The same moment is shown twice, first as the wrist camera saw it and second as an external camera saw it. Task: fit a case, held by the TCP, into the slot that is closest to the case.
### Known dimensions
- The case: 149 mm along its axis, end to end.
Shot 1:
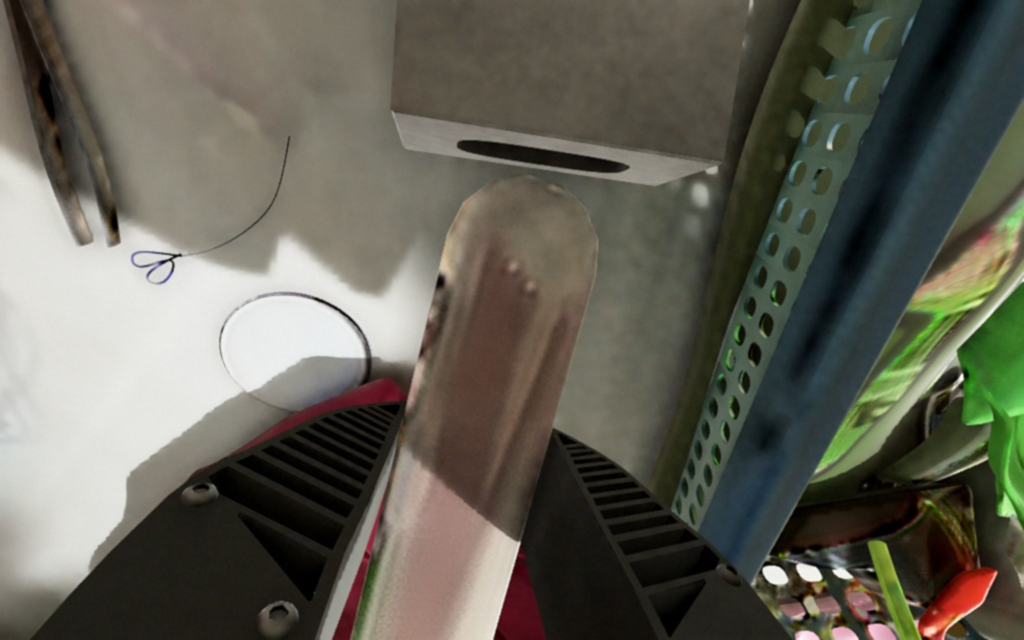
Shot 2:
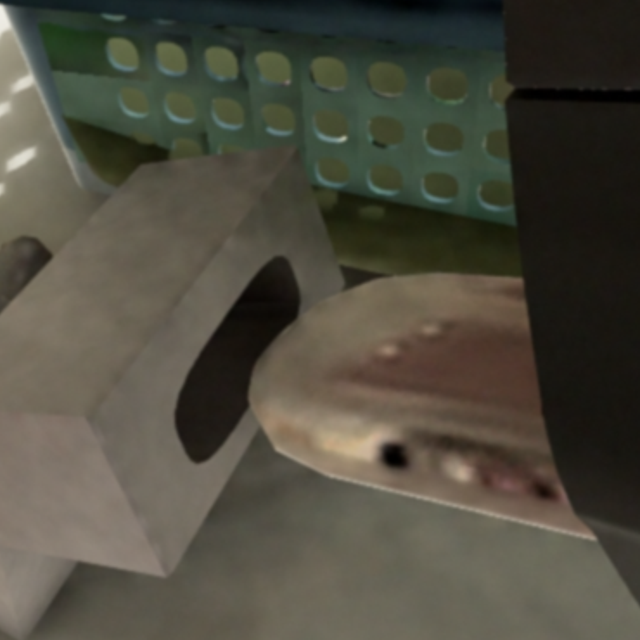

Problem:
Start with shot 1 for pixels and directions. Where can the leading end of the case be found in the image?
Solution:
(542, 180)

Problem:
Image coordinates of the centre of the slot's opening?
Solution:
(544, 157)

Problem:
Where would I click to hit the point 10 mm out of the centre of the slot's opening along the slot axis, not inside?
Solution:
(539, 206)

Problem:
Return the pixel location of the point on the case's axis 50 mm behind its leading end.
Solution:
(485, 400)

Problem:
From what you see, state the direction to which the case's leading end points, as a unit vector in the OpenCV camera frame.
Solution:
[0.25, -0.96, -0.12]

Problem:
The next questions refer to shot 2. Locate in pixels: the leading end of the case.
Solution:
(274, 352)

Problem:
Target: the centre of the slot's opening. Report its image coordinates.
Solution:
(243, 352)

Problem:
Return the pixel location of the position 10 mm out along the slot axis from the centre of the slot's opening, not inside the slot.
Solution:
(311, 353)

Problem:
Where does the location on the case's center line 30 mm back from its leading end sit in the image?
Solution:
(498, 384)

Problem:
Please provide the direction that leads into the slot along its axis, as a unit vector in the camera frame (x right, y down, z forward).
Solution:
[-0.75, 0.05, 0.66]

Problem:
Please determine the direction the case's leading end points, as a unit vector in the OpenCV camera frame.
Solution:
[-0.67, -0.05, 0.74]

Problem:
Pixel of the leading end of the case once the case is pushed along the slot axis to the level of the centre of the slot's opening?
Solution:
(243, 352)

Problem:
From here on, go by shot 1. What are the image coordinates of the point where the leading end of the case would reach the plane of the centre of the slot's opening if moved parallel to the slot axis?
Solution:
(545, 158)

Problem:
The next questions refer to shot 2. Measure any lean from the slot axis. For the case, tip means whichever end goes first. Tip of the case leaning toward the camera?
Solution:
No

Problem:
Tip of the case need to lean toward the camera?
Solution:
Yes

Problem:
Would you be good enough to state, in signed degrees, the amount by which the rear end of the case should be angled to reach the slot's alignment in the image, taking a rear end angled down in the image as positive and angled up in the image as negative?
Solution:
-6°

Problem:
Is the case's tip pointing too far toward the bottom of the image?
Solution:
No
